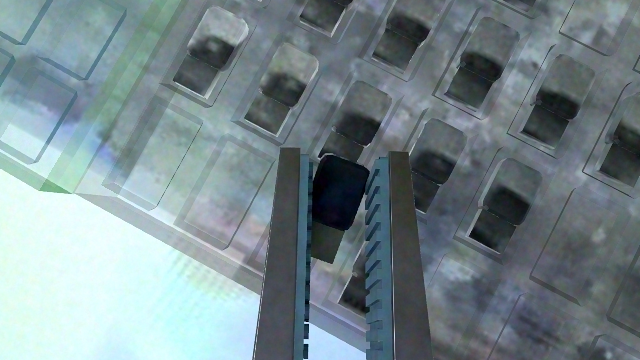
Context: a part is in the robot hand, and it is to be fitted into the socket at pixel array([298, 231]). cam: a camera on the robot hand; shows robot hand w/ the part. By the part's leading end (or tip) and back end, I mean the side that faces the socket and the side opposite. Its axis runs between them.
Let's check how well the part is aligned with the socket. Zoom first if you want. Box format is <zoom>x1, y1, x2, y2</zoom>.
<zoom>170, 0, 470, 300</zoom>
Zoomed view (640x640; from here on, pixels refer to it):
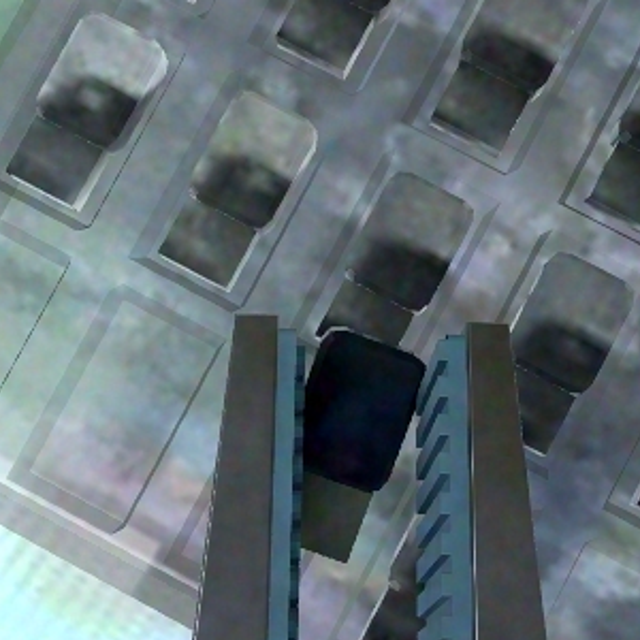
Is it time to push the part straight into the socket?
Not yet. Tilt the part's back end 13 degrees up in the image, pivoting on its leading end. Twist it 8 degrees clockwise, as seen from its back end. Move the part 10.2 mm left and 7.8 mm down in the image. Then push it straight in.
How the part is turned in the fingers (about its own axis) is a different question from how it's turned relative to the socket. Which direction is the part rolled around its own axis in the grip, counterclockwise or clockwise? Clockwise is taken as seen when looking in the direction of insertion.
clockwise
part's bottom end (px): (340, 438)
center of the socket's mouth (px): (273, 492)
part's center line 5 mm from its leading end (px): (341, 445)
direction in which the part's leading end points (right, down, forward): [-0.01, -0.15, 0.99]
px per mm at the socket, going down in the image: 6.6
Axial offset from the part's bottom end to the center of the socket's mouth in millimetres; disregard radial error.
Unclear from nearly end-on: about 5 to 23 mm. A side view would help.
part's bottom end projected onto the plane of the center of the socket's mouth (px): (340, 441)
